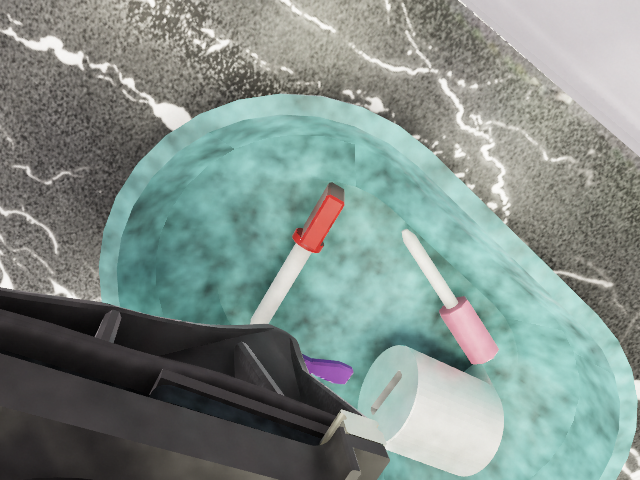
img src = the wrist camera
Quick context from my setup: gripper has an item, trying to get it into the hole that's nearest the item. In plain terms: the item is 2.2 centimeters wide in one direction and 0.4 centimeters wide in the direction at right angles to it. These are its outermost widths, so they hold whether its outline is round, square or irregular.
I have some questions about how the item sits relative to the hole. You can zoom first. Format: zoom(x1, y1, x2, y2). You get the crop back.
zoom(300, 340, 440, 480)
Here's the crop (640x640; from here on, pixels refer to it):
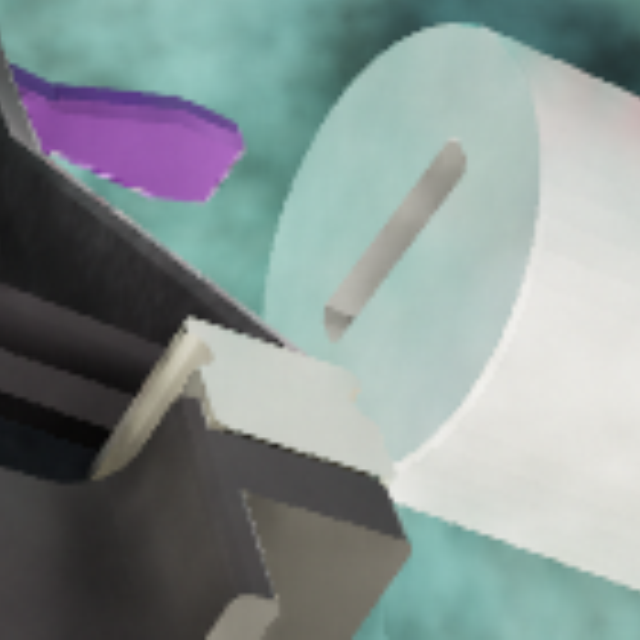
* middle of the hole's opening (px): [393, 241]
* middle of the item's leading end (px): [179, 230]
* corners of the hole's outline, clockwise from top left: [454, 131], [470, 166], [332, 349], [319, 312]
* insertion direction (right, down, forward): [0.84, 0.43, 0.33]
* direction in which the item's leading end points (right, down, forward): [0.83, 0.46, 0.31]
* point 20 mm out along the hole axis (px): [213, 167]
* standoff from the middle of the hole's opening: 22.6 mm
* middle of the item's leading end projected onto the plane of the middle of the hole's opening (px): [387, 312]
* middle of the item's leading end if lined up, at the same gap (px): [189, 157]
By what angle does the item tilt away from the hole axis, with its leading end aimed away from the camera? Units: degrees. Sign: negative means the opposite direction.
0
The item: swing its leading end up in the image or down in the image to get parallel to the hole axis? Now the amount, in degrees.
up, 2°
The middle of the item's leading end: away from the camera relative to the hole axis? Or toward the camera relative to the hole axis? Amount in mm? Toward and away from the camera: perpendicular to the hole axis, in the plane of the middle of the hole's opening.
toward, 3.0 mm
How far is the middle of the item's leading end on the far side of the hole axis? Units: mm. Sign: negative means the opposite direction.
-3.0
